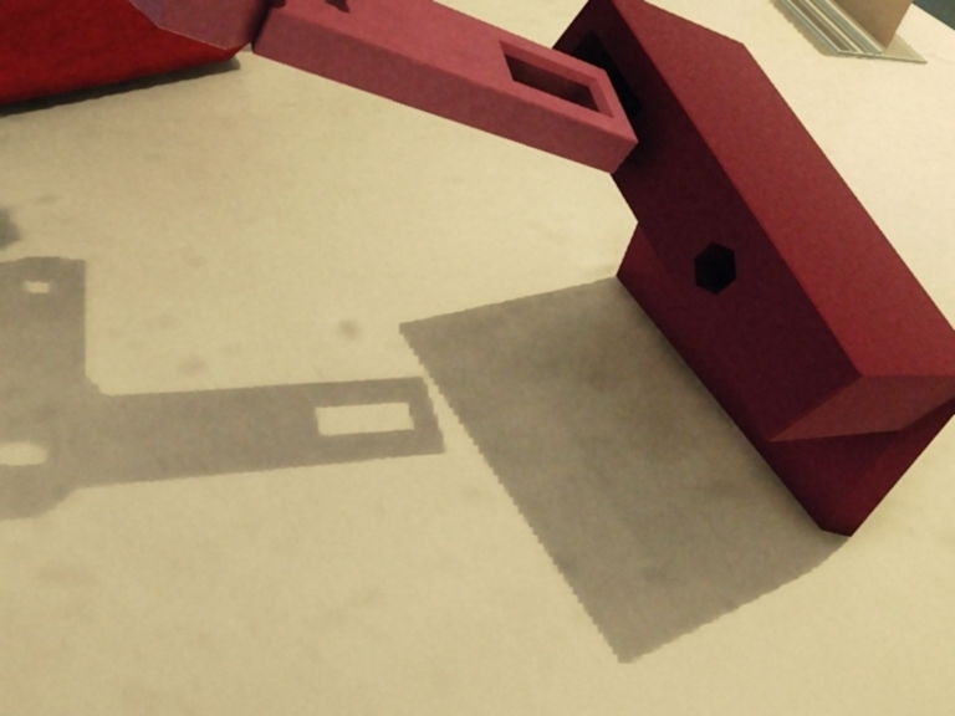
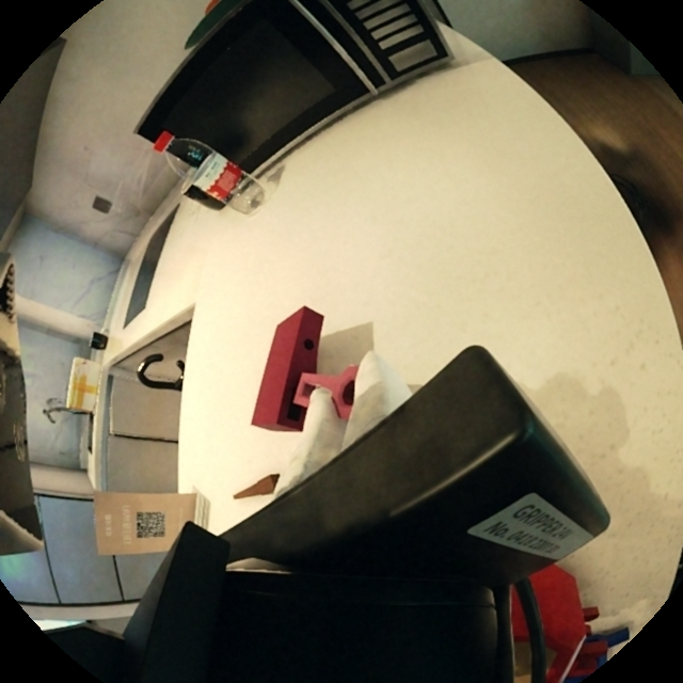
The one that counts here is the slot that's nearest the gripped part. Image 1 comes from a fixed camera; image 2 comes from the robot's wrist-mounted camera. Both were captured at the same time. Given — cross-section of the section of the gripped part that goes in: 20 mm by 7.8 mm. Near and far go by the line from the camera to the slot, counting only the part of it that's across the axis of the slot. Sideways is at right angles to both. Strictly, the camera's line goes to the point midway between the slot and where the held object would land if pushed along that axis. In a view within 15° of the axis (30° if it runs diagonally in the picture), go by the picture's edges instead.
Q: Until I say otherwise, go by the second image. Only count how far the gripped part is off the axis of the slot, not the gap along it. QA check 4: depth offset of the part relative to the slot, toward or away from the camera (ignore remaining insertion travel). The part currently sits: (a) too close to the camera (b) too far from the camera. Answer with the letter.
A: b
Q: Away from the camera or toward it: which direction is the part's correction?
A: Toward the camera.
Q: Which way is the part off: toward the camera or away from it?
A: Away from the camera, 5 mm.
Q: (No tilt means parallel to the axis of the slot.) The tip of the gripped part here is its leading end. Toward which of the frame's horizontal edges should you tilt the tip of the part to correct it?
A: Toward the bottom edge
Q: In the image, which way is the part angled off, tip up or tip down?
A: Tip up
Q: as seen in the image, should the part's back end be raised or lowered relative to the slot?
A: it should be raised.
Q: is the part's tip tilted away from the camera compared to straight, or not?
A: yes
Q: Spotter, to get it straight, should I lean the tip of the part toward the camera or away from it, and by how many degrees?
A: Toward the camera, 3°
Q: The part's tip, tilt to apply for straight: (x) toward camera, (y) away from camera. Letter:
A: x
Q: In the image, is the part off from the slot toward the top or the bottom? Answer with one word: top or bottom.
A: top
